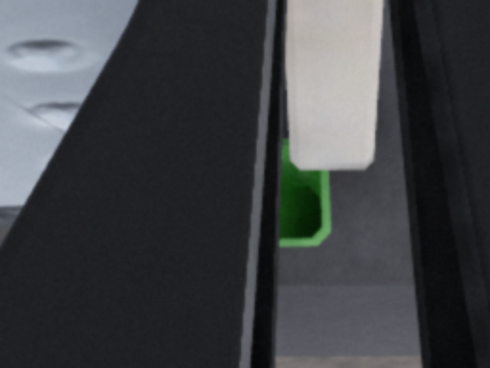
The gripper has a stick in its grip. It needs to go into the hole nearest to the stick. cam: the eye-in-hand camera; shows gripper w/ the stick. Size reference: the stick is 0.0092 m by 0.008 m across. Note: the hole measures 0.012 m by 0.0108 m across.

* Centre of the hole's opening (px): (269, 191)
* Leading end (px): (331, 134)
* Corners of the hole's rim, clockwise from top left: (218, 146), (320, 145), (322, 238), (217, 239)
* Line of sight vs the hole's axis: 18°
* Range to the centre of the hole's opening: 21.9 cm
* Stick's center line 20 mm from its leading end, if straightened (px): (332, 66)
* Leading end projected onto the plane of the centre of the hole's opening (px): (330, 170)

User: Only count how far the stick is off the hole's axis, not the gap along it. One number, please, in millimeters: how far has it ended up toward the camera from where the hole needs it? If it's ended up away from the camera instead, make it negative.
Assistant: -2.4 mm

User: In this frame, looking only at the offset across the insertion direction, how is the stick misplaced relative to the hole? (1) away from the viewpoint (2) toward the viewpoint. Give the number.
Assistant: 1

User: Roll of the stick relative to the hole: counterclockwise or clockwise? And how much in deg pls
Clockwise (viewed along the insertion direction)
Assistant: 1° clockwise

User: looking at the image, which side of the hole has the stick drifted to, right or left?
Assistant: right

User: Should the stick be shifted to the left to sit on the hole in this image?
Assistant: Yes
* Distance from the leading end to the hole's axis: 7.6 mm
